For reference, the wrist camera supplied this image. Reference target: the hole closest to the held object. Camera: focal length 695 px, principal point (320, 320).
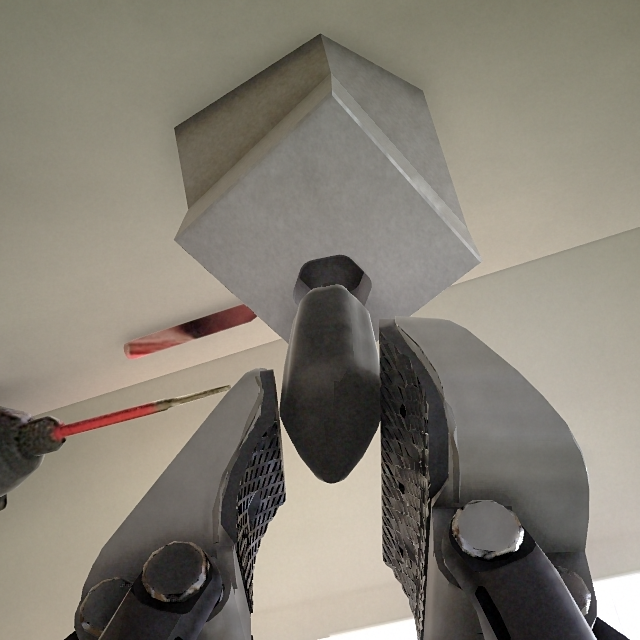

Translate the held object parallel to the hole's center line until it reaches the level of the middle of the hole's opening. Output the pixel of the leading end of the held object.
(330, 279)
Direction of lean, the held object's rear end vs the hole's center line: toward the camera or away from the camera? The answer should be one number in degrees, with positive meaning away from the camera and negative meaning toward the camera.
5
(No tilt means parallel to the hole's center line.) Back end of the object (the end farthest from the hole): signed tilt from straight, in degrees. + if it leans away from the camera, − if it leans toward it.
5°
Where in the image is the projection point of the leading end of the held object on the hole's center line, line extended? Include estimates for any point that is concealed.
(332, 303)
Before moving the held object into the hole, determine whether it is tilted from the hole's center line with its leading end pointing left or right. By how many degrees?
0°
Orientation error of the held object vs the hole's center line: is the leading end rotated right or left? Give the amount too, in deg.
0°
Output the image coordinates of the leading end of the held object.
(330, 291)
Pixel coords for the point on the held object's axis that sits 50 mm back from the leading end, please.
(331, 446)
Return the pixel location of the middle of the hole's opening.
(331, 290)
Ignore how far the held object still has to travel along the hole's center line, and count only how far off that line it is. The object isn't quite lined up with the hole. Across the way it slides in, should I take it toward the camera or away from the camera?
away
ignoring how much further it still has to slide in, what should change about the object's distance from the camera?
make it farther
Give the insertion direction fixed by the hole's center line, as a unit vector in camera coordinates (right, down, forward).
[0.00, -0.49, 0.87]
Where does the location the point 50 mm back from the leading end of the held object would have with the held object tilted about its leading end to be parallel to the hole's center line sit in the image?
(333, 426)
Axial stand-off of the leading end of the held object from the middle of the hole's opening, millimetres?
7 mm
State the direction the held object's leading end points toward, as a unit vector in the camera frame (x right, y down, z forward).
[0.01, -0.57, 0.83]
